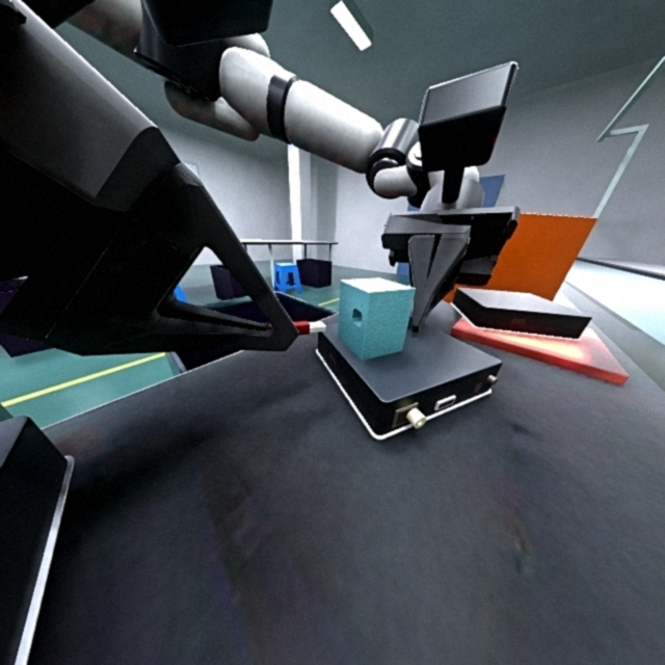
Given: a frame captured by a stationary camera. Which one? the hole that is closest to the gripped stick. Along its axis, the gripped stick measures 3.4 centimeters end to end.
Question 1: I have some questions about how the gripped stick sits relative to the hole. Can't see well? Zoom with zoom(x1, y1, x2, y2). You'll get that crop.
zoom(270, 250, 380, 360)
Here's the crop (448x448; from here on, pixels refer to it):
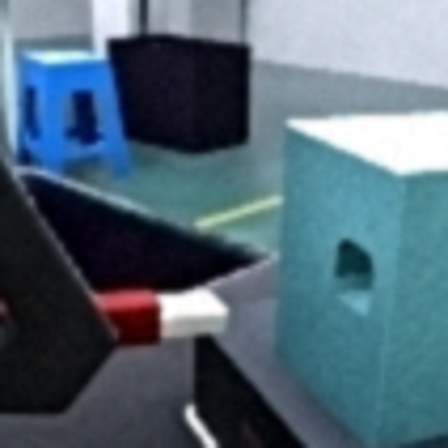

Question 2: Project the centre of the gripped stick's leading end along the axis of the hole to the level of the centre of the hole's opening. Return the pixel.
[346, 292]

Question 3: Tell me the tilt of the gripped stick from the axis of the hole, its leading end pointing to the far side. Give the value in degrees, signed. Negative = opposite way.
3

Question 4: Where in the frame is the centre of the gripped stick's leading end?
[217, 312]

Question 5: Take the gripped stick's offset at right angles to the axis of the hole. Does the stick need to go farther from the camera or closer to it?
Closer to the camera, by 3.0 mm.

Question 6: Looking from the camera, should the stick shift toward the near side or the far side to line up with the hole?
Near side

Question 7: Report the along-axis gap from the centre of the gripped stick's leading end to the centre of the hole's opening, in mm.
23.5 mm

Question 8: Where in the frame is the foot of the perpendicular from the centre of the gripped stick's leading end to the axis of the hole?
[221, 294]

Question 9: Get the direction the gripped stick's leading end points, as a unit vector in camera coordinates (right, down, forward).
[0.90, -0.09, 0.43]

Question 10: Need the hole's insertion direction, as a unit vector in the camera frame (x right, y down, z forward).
[0.91, -0.15, 0.38]

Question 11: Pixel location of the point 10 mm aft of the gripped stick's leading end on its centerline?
[156, 317]

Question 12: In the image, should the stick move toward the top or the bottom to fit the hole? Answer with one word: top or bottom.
top

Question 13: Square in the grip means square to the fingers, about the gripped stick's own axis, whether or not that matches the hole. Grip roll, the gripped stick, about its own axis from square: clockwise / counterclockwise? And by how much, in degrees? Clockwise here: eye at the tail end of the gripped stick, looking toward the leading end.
Unclear from this view: probably between 14 deg clockwise and 24 deg counterclockwise. I'd look again from closer, or from another side.

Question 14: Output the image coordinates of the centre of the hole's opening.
[353, 276]
